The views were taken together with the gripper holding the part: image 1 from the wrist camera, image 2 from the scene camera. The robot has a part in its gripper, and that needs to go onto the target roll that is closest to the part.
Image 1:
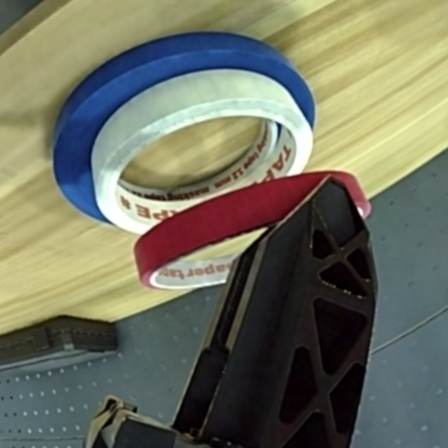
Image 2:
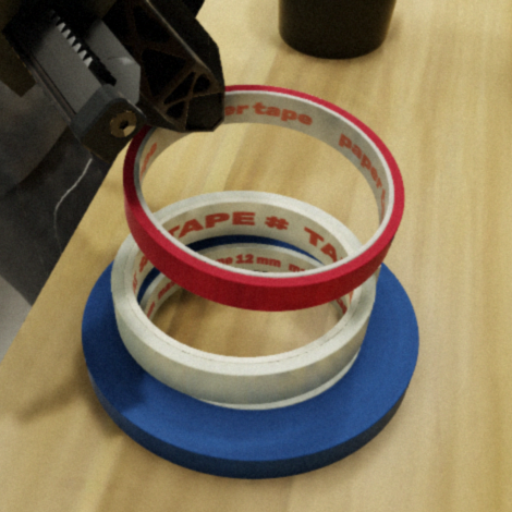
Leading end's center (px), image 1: (249, 227)
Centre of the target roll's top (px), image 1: (212, 183)
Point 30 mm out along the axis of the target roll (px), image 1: (239, 249)
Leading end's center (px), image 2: (260, 203)
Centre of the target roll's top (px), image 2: (246, 271)
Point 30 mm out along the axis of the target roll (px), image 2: (250, 197)
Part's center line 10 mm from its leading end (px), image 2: (264, 179)
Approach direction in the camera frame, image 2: [0.00, 0.58, 0.81]
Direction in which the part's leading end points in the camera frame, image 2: [-0.07, 0.48, 0.87]
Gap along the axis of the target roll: 23.2 mm
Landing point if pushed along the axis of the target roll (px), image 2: (256, 260)
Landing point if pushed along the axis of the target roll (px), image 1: (228, 178)
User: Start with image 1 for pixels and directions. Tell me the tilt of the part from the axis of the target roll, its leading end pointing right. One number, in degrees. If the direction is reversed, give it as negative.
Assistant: 4
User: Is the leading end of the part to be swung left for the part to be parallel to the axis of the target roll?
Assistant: Yes
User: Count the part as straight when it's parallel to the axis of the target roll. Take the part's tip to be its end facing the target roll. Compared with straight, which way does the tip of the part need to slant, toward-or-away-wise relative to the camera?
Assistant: Away from the camera
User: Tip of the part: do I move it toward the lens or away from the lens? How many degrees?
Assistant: Away from the lens, 7°
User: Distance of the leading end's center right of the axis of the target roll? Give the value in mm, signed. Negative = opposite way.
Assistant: 6.6
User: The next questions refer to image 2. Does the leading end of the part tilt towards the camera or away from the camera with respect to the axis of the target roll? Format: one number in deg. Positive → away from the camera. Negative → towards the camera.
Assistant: 7
